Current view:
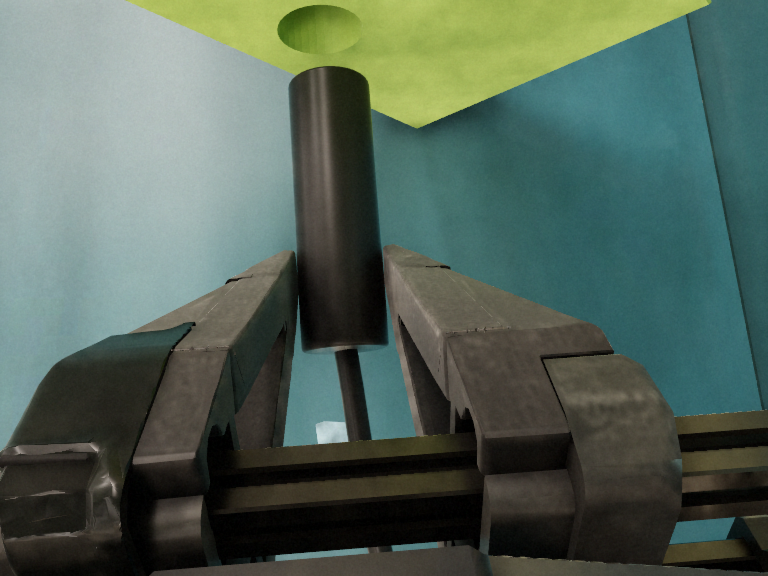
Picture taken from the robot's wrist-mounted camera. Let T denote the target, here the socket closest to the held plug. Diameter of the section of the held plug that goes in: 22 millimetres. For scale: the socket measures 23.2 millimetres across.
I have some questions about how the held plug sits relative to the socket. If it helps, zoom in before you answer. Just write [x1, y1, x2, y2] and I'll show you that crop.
[160, 0, 600, 440]
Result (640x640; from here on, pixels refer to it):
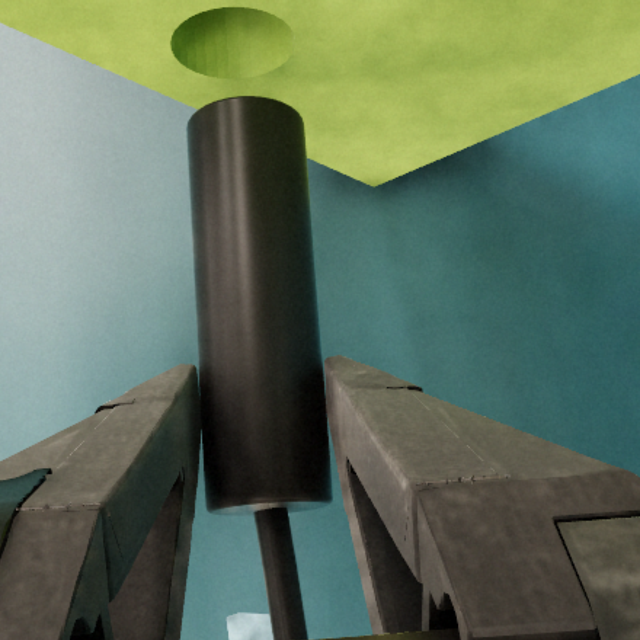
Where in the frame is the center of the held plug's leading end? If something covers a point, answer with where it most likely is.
[245, 124]
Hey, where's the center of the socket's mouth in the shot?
[233, 45]
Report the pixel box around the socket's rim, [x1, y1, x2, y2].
[170, 6, 295, 78]
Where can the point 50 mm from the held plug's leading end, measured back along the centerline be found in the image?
[262, 384]
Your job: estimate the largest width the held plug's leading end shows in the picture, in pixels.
118 px
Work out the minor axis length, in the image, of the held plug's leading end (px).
58 px
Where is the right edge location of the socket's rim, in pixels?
[295, 42]
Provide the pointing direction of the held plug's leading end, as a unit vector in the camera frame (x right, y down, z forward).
[-0.08, -0.98, 0.19]
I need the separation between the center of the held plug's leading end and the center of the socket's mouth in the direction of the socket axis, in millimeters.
14.4 mm
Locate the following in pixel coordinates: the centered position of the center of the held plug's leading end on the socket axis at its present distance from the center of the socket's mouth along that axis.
[238, 116]
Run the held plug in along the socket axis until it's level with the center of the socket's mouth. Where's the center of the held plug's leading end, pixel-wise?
[240, 54]
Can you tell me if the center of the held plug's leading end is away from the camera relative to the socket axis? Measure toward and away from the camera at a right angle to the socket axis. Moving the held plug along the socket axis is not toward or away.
Yes
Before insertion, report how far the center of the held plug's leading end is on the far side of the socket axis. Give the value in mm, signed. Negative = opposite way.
3.3
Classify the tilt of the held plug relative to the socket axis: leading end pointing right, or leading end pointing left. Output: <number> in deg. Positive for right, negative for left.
0.0
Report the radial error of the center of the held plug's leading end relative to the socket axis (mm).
3.5 mm
